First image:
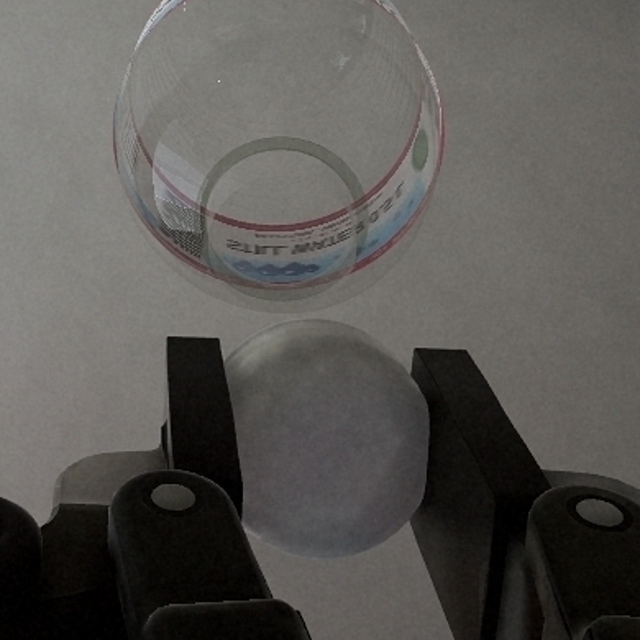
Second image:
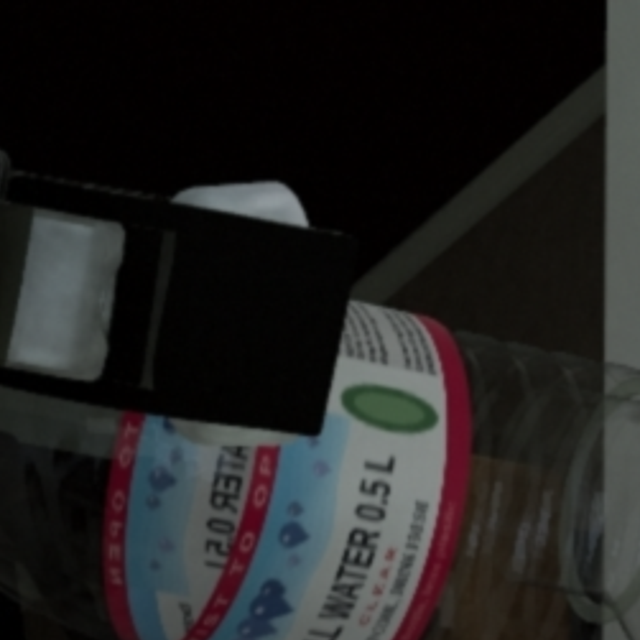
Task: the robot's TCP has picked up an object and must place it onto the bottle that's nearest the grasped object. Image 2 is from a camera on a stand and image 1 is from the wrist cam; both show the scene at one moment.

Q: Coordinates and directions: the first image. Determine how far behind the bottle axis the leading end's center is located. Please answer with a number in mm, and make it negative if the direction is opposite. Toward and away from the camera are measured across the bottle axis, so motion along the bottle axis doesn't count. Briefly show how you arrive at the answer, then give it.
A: The first image: leading end at x=310, y=425, bottle at x=281, y=245
The second image: leading end at x=286, y=312, bottle at x=532, y=482
Let g be the gap along the axis, d the offset away from the first image's camera, and s the offset to the right in the first image
s ≈ 2.2 mm
In the first image it looks 23.4 mm out along the axis: 0.37 g + 0.93 d - 0.01 s = 23.4
In the second image it looks 29.8 mm out along the axis: 0.91 g + 0.04 d + 0.42 s = 29.8
Solving: g = 31.2 mm, d = 12.8 mm
Answer: 12.8

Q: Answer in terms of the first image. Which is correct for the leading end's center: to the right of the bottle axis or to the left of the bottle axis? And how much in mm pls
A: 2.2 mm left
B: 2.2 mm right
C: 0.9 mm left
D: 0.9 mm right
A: B

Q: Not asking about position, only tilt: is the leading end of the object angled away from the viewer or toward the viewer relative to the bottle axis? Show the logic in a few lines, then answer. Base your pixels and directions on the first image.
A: If it were straight, the object would be seen about 30° from end-on
It's seen about 17° from end-on
Its back end leans 30 - 17 = 13° toward the viewer, so its leading end points away from the viewer
Answer: away

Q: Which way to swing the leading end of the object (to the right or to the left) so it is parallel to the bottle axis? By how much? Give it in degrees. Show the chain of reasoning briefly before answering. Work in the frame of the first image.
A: Leading end at x=310, y=425
10 mm back along its center line: x=322, y=447
If it were straight, that would be at x=314, y=466
The difference has a component of 9.2 px to the right
At about 8.25 px/mm, that's 9.2 / 8.25 = 1.1 mm
Its back end leans asin(1.1 / 10) = 6° that way, so its leading end points to the left
Answer: right, 6 degrees

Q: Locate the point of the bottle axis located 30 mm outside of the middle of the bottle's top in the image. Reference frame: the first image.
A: x=286, y=331

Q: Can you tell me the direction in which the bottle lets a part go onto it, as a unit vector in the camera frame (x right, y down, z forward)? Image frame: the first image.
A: [0.11, -0.27, 0.96]

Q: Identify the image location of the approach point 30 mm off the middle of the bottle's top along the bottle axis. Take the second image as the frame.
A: x=284, y=431

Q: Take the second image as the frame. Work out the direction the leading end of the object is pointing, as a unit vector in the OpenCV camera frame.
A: [0.93, -0.04, 0.38]

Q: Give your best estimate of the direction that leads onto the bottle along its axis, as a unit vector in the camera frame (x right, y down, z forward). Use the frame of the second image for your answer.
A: [0.87, 0.21, 0.45]

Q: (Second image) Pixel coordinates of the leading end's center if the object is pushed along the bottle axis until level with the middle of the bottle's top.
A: x=543, y=368

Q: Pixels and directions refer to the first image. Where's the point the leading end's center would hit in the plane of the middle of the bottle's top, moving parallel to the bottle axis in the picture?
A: x=302, y=322
